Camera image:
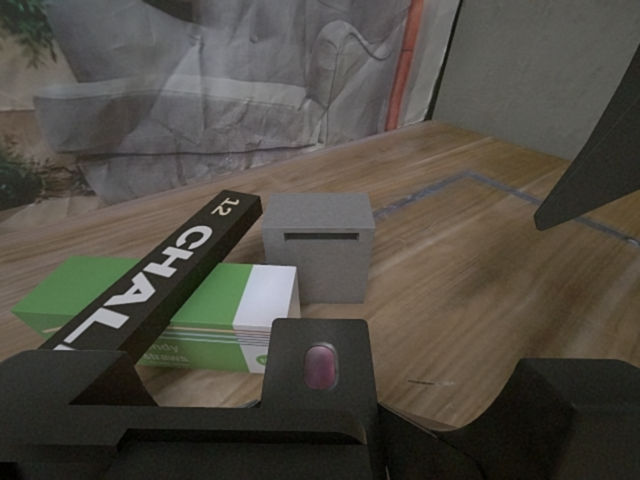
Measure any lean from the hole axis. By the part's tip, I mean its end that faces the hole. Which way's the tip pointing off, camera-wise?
Toward the camera.

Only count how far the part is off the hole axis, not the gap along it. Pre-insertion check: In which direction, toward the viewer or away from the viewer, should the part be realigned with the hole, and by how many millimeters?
Toward the viewer, 9.4 mm
